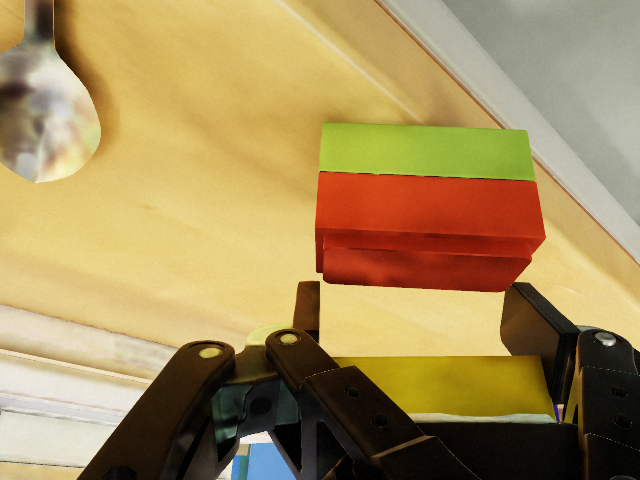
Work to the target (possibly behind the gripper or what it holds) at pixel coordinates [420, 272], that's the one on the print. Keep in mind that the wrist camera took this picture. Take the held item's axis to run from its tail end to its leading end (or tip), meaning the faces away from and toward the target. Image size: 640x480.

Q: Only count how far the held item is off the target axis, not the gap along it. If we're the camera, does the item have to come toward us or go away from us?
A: toward us
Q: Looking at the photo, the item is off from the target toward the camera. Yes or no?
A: No
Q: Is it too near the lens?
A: No
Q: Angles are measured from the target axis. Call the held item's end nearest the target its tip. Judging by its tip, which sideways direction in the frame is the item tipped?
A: Left
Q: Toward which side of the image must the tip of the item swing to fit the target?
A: Right
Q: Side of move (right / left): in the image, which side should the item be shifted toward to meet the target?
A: Right
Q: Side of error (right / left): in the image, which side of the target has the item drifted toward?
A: Left
